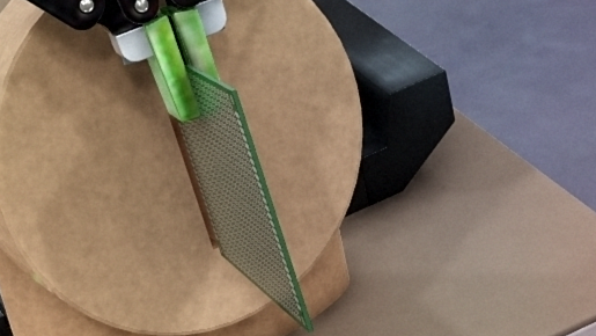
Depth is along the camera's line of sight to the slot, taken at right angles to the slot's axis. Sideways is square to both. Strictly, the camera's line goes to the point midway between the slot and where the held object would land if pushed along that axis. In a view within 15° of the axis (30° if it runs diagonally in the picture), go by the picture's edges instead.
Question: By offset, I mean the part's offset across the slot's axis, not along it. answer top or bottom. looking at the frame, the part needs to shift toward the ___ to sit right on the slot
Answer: top
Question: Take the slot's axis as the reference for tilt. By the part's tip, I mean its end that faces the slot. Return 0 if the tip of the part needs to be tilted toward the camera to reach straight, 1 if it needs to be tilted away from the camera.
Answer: 0
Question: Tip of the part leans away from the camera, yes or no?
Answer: Yes
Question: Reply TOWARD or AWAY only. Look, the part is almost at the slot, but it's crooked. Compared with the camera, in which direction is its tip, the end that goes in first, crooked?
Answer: AWAY
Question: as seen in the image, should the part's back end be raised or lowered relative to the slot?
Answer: it should be raised.
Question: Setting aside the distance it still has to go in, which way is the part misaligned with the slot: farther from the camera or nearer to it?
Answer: Farther
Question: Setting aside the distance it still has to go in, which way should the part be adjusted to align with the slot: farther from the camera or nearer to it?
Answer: Nearer
